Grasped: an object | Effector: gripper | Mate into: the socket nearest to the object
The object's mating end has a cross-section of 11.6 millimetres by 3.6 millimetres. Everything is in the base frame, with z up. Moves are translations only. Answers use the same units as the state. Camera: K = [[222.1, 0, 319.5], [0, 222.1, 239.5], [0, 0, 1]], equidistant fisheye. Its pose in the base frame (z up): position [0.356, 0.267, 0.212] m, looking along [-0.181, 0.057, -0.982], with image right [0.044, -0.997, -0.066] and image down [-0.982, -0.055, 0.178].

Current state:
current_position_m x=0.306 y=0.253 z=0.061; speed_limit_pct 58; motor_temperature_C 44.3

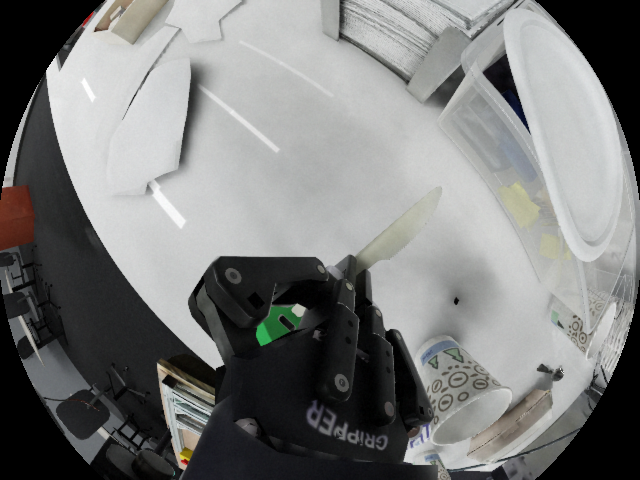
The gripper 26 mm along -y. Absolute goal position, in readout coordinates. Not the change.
x=0.306 y=0.227 z=0.061
